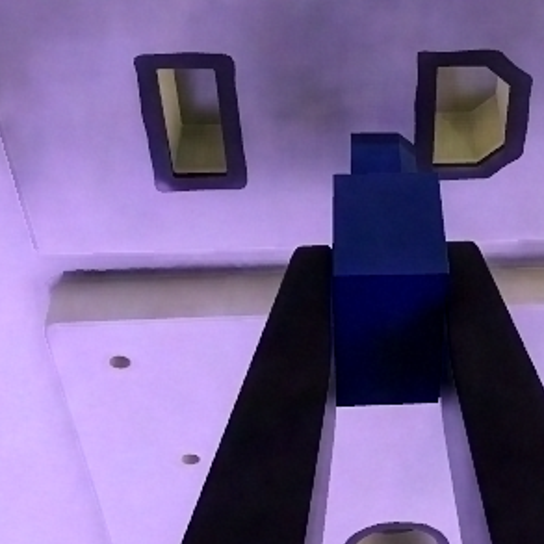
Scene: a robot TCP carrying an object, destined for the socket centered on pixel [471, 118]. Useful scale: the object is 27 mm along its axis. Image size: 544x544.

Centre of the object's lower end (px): (381, 183)
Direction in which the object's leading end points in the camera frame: [-0.12, -0.59, 0.80]
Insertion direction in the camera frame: [-0.11, -0.65, 0.75]
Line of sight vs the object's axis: 40 degrees
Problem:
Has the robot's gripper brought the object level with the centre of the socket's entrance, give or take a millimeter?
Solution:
No
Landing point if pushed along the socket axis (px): (379, 122)
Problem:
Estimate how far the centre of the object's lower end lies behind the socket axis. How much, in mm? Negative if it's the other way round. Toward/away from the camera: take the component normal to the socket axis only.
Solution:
-1
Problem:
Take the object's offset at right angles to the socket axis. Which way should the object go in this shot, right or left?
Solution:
It should go right.
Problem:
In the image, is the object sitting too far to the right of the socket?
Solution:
No
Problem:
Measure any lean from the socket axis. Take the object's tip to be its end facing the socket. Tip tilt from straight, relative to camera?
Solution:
5° away from the camera.
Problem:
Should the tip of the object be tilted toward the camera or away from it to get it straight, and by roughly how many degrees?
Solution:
Toward the camera, 5°
